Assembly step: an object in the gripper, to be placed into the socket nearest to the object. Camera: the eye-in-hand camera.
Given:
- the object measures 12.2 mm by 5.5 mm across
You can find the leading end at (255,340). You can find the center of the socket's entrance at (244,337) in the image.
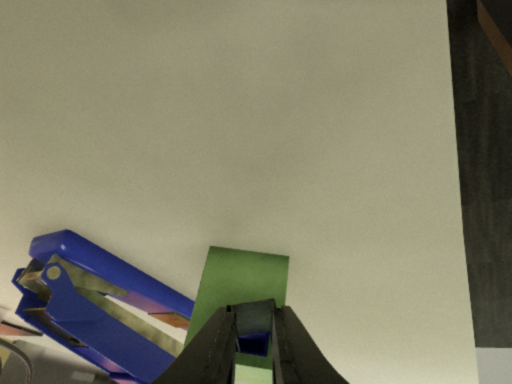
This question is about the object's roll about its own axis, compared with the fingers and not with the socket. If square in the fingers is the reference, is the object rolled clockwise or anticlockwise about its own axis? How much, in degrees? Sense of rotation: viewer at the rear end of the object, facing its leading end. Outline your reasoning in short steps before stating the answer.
Across its leading end, its midline runs from (237,343) to (272,337)
Square in the fingers, that would run from (237,340) to (272,341)
So it's rolled about 10° anticlockwise
Final answer: anticlockwise, 10°

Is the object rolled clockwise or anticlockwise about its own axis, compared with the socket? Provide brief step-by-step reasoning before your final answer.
Across its leading end, its midline runs from (237,343) to (272,337)
Matched to the socket, that would run from (238,337) to (272,343)
So it's rolled about 17° anticlockwise
Final answer: anticlockwise

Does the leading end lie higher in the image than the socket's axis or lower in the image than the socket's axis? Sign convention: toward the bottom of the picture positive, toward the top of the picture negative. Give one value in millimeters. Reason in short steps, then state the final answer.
Leading end at (255,340), socket at (244,337)
Gap along the axis ≈ 3.3 mm
Pushed straight in, it lands at (255,342)
Its miss has a component of 5.1 px toward the bottom of the picture
Scale that way ≈ 2.96 px/mm
Offset = 5.1 / 2.96 = 1.7 mm
Final answer: +1.7

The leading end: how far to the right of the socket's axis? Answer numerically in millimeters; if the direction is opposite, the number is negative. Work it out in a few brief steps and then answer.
Leading end at (255,340), socket at (244,337)
Gap along the axis ≈ 3.3 mm
Pushed straight in, it lands at (255,342)
Its miss has a component of 10.9 px to the right
Scale that way ≈ 2.75 px/mm
Offset = 10.9 / 2.75 = 4.0 mm
Final answer: +4.0

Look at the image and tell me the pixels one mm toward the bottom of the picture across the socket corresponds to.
2.9

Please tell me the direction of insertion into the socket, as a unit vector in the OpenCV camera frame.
[0.00, 0.61, 0.79]

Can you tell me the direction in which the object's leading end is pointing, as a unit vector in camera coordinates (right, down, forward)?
[0.01, 0.60, 0.80]

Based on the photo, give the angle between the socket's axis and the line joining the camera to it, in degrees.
13°

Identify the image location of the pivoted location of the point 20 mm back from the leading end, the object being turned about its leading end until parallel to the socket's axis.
(254,324)
